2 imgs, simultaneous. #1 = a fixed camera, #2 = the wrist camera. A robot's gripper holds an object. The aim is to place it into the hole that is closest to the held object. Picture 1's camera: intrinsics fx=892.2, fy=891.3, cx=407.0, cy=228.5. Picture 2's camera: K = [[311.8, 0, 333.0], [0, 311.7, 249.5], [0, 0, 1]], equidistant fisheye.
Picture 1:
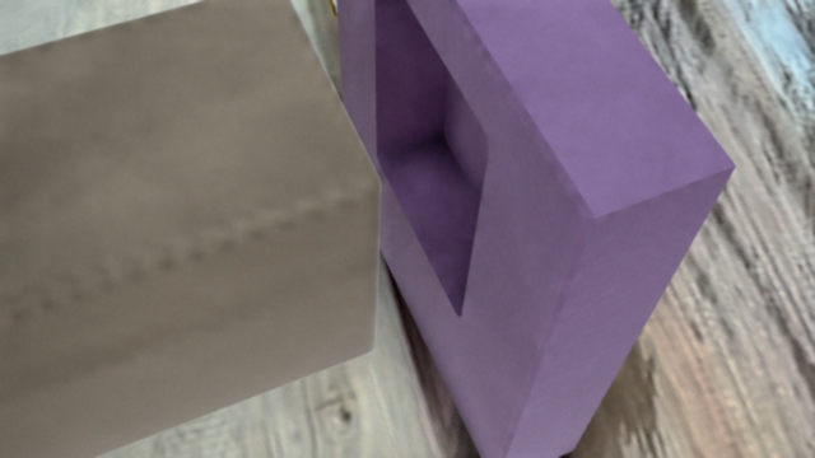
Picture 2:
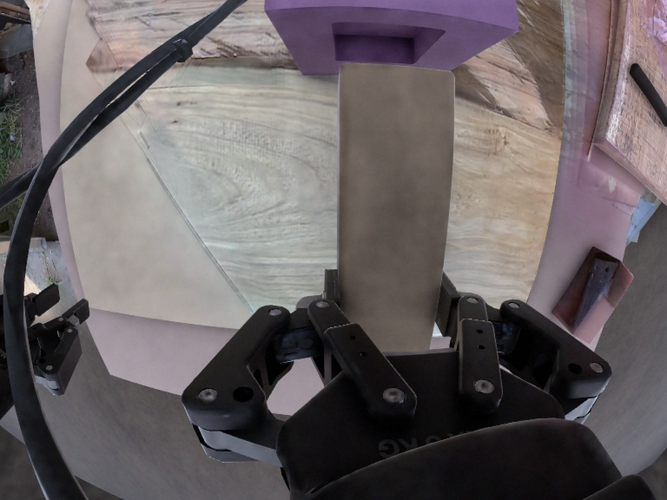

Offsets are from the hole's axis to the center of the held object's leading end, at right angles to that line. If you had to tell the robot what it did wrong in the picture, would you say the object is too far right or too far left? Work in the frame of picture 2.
I'd say it's too far right.
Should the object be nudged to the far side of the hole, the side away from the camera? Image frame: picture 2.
Yes
